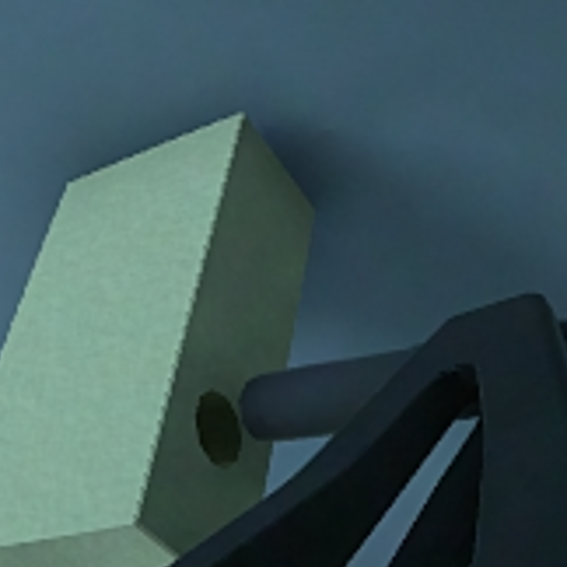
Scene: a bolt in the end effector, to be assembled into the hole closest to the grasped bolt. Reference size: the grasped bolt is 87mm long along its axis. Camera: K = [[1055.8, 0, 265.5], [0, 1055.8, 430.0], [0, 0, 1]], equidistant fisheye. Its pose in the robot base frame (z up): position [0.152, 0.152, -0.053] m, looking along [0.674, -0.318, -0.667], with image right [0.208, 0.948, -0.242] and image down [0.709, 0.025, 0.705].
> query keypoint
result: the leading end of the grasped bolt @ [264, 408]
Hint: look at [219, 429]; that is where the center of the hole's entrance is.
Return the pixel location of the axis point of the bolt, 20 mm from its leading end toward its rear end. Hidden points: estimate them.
[357, 394]
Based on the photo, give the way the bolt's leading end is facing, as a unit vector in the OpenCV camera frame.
[-0.68, 0.09, 0.73]
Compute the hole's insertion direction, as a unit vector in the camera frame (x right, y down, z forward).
[-0.84, 0.19, 0.50]
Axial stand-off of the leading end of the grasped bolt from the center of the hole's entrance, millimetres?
8.0 mm
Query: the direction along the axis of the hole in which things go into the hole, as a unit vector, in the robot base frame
[0.29, -0.96, 0.00]
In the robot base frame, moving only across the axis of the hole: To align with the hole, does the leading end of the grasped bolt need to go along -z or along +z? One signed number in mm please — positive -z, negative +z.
-2.6
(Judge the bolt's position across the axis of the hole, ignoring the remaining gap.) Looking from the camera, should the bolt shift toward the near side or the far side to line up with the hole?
Near side
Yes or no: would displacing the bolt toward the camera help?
Yes
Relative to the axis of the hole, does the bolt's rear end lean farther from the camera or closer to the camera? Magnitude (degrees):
Closer, 17.0°
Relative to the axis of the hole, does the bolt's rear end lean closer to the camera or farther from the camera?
Closer
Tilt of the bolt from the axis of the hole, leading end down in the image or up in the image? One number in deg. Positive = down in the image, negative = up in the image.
-3.0
